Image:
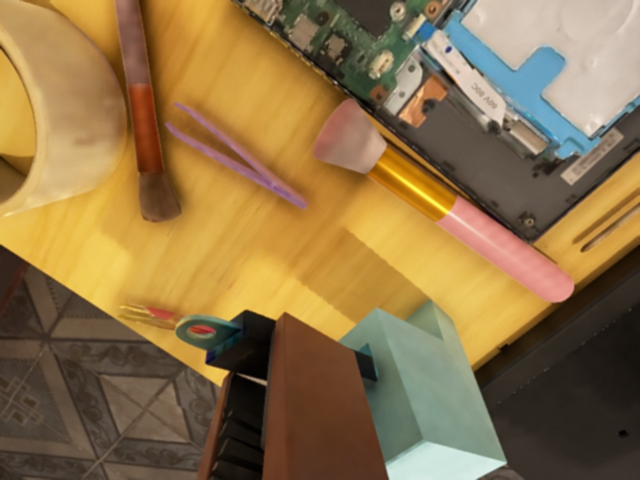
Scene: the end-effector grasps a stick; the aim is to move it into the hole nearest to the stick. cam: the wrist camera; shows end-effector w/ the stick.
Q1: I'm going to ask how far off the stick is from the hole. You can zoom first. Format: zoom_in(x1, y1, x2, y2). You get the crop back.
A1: zoom_in(200, 200, 480, 480)
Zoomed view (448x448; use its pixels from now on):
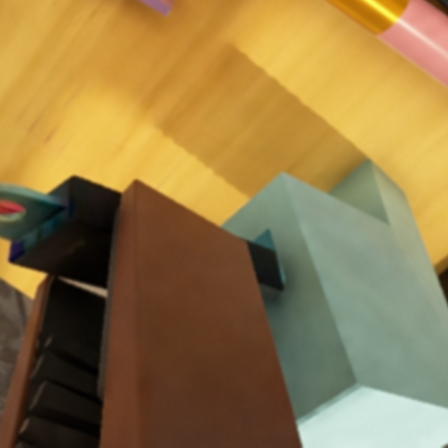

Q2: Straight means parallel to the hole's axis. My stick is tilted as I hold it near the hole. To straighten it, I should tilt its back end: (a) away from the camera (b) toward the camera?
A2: a

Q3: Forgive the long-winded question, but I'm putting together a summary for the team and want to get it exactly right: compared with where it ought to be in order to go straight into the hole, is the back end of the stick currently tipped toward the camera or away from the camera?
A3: Toward

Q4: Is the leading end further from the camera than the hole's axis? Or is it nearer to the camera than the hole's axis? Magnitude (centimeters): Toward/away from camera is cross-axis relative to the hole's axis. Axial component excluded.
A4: 0.4 cm nearer

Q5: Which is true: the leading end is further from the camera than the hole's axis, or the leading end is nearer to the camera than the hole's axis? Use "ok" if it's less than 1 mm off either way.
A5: Nearer

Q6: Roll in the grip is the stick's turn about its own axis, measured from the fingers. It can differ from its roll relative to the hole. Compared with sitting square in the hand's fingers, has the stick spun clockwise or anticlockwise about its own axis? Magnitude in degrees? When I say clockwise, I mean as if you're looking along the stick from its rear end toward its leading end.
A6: 11° clockwise

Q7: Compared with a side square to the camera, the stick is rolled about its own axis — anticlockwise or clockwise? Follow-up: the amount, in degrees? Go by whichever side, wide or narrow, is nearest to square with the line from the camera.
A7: 36° anticlockwise

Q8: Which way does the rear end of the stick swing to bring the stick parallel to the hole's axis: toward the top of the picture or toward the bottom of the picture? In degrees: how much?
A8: 0°

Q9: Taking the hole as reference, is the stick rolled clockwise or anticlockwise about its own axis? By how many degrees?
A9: 7° clockwise

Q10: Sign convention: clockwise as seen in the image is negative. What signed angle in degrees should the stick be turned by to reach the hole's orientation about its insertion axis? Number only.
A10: 7

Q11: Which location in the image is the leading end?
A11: [252, 287]

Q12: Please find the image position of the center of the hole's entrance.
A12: [242, 281]

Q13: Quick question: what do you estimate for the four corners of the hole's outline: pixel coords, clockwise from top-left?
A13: [205, 280], [269, 227], [286, 281], [215, 335]

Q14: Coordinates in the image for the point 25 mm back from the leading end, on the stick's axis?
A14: [167, 259]

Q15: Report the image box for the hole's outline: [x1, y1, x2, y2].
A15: [205, 227, 286, 335]

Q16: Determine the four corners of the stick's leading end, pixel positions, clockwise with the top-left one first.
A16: [222, 284], [277, 251], [286, 291], [228, 323]

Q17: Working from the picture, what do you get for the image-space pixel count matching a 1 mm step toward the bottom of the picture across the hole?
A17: 4.5

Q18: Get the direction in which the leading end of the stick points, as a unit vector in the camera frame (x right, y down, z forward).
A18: [0.75, 0.43, 0.50]

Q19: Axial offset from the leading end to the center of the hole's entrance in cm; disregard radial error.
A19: 0.0 cm

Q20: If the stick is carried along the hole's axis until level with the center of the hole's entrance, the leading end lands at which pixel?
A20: [254, 288]

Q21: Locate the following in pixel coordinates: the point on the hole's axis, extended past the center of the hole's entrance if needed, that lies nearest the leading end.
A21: [241, 280]
